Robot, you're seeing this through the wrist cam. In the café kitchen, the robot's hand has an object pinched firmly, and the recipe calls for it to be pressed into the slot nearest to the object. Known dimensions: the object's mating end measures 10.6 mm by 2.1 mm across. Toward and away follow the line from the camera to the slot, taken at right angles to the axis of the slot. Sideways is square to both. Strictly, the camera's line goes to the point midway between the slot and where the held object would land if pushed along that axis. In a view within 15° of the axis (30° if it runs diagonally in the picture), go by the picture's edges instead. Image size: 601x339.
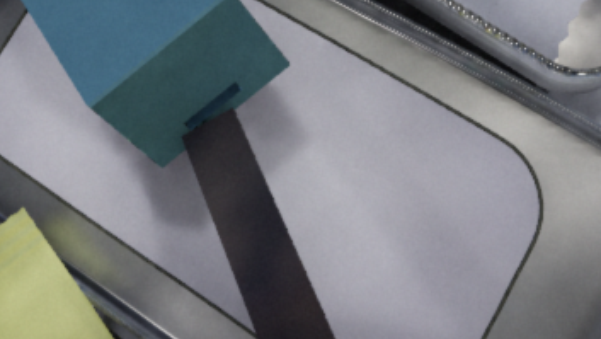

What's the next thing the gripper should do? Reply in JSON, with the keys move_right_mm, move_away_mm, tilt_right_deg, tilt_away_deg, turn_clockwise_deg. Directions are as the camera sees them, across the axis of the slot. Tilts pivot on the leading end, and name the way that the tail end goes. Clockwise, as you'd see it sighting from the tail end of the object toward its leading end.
{"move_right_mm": 2.4, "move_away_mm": -2.9, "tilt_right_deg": 10, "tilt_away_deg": 1, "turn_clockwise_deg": -7}
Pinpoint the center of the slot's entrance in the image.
(212, 106)
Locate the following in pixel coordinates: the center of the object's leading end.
(208, 123)
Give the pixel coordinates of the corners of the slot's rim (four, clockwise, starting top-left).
(183, 123), (235, 81), (242, 89), (191, 130)
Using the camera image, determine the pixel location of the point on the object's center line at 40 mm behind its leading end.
(290, 318)
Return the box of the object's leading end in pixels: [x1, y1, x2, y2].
[179, 107, 236, 139]
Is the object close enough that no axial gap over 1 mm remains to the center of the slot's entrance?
Yes
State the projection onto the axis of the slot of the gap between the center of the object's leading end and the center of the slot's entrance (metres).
0.000 m
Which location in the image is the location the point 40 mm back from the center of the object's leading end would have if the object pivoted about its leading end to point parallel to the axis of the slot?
(330, 296)
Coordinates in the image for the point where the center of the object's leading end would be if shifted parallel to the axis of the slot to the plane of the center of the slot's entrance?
(207, 122)
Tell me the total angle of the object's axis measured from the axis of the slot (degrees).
10°
